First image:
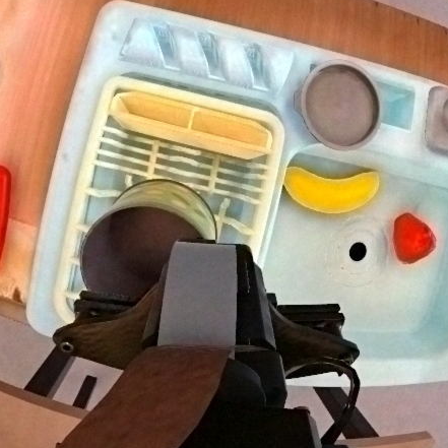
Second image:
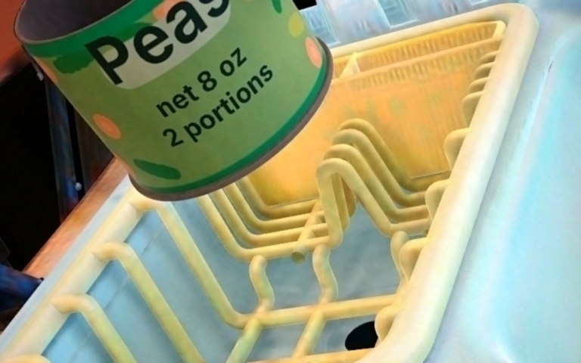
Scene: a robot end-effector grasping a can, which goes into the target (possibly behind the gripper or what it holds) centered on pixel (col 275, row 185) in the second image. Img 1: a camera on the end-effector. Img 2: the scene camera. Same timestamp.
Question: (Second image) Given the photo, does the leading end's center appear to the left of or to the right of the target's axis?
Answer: Left
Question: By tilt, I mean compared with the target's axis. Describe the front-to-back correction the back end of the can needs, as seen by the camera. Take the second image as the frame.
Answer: Leaning away from the camera
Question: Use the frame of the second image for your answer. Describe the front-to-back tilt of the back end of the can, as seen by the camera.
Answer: Leaning toward the camera
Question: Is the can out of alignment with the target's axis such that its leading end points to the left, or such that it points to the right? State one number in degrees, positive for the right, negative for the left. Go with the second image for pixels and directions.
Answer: 7.3
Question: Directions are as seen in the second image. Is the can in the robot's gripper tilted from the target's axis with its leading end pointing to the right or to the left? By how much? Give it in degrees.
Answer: Right, 7.3°
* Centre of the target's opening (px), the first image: [166, 225]
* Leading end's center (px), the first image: [161, 233]
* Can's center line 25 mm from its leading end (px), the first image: [155, 247]
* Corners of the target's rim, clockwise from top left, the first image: [111, 83], [278, 123], [221, 353], [59, 314]
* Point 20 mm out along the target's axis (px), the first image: [164, 230]
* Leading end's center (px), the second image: [229, 115]
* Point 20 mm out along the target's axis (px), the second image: [244, 128]
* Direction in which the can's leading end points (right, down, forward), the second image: [0.50, 0.69, 0.53]
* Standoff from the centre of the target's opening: 2.56 cm
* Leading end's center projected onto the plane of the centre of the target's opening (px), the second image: [269, 189]
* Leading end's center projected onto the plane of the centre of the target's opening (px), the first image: [163, 226]
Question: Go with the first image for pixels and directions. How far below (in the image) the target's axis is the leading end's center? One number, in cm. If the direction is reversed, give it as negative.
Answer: 0.07
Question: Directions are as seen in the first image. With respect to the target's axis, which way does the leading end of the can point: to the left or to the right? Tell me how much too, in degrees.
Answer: Right, 4.1°
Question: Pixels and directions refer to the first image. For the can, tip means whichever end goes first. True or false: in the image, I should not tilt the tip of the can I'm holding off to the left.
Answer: False
